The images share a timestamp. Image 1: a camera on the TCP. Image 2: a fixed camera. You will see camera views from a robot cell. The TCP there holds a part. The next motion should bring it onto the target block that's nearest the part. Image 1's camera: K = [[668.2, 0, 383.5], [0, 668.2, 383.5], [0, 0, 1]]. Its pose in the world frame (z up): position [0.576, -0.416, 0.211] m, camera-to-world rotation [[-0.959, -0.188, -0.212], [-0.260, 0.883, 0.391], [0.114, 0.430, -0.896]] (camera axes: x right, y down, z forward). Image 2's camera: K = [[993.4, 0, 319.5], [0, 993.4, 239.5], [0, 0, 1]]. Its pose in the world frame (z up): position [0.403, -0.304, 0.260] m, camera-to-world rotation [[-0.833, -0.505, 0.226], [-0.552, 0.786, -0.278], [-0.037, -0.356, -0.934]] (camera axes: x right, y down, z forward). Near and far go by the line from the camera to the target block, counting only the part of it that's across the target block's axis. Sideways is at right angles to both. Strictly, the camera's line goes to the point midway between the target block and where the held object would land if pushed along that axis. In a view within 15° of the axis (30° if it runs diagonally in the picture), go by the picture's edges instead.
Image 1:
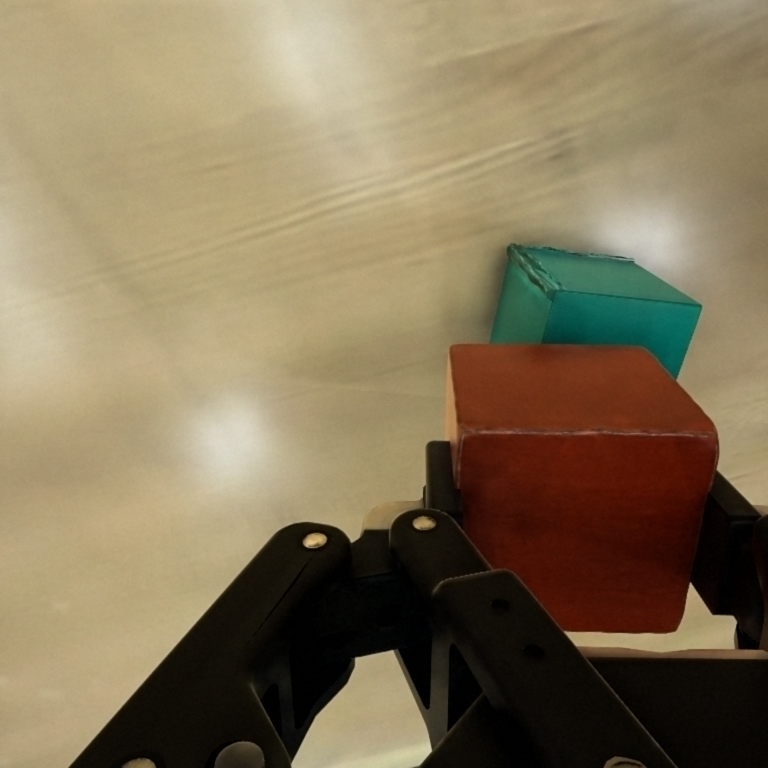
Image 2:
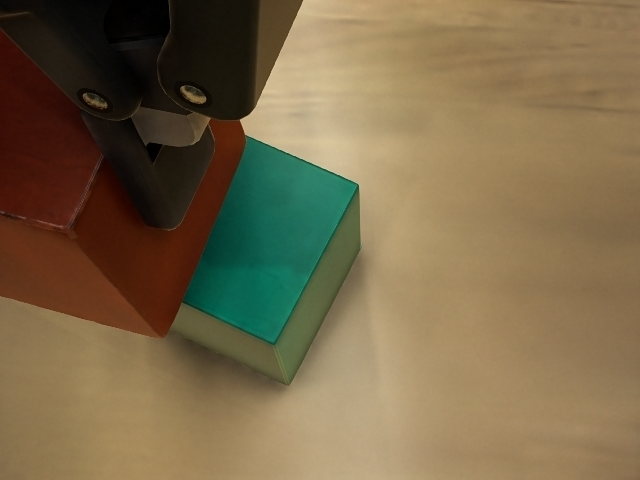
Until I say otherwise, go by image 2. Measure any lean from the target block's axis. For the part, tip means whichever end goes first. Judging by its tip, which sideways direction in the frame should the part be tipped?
Left
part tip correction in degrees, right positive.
-5
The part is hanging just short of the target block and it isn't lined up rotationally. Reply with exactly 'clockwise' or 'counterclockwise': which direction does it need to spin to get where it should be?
clockwise
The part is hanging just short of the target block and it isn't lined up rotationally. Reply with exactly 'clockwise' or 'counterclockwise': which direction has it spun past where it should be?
counterclockwise
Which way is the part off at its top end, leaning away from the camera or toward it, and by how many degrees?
Away from the camera, 8°
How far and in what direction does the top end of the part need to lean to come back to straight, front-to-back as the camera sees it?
8° toward the camera
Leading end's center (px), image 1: [537, 429]
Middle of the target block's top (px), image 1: [606, 370]
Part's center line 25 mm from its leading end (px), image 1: [554, 476]
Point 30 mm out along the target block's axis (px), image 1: [657, 420]
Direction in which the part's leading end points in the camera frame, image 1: [0.04, -0.39, 0.92]
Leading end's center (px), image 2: [108, 213]
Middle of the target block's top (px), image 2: [232, 222]
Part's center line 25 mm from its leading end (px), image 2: [63, 156]
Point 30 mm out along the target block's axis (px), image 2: [214, 168]
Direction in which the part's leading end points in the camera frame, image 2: [0.17, 0.43, 0.88]
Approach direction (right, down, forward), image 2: [0.04, 0.36, 0.93]
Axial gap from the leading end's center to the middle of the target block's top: 13 mm
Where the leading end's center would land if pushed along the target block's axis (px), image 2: [121, 234]
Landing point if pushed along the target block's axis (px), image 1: [522, 407]
